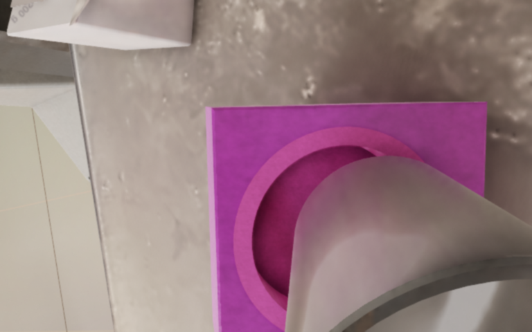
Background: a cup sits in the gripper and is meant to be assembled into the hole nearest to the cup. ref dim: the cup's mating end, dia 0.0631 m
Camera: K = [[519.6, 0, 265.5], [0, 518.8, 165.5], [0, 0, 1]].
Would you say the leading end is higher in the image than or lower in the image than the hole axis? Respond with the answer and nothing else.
Higher

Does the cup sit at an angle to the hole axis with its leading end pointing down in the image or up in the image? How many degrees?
Up, 10 degrees

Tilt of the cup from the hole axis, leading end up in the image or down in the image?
Up

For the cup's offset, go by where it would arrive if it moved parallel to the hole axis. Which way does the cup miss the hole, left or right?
right

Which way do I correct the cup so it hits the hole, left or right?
left

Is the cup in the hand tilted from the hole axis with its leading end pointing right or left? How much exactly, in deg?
Right, 9 degrees

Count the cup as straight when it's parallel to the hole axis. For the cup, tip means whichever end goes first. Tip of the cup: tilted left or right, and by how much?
Right by 9°
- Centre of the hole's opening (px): [344, 238]
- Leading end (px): [379, 234]
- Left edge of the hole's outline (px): [251, 242]
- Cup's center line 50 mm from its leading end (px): [420, 316]
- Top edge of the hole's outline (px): [346, 145]
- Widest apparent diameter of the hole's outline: 186 px
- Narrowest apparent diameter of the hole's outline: 174 px
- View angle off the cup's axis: 27 degrees
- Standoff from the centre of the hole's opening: 8.8 mm
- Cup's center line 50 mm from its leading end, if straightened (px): [453, 283]
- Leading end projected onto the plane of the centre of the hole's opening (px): [370, 228]
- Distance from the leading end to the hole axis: 10.3 mm
